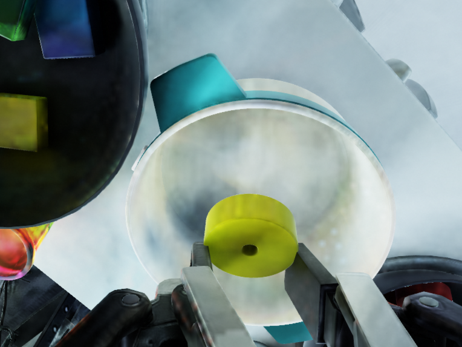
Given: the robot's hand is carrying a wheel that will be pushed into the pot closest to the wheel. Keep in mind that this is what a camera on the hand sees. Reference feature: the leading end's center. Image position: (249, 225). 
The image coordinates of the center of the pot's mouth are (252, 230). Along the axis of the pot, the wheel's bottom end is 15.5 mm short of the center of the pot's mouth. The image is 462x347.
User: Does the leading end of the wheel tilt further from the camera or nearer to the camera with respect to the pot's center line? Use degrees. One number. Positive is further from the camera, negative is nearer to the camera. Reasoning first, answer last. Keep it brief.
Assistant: Leading end at (249, 225)
10 mm back along its center line: (249, 243)
If it were straight, that would be at (249, 239)
The difference has a component of 4.8 px further from the camera
At about 2.07 px/mm, that's 4.8 / 2.07 = 2.3 mm
Its tail end leans asin(2.3 / 10) = 13° that way, so its leading end points nearer to the camera
Answer: -13
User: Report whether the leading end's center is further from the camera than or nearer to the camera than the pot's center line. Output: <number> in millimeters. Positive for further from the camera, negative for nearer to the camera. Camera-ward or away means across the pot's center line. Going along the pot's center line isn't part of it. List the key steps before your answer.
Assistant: Leading end at (249, 225), pot at (252, 230)
Gap along the axis ≈ 15.5 mm
Pushed straight in, it lands at (249, 205)
Its miss has a component of 24.2 px nearer to the camera
Scale that way ≈ 1.84 px/mm
Offset = 24.2 / 1.84 = 13.2 mm
Answer: -13.2
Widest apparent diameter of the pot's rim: 261 px
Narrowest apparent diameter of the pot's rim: 214 px
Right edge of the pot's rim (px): (389, 233)
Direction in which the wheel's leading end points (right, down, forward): [0.15, -0.62, 0.77]
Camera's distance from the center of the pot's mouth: 19.0 cm
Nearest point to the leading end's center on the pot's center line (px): (252, 250)
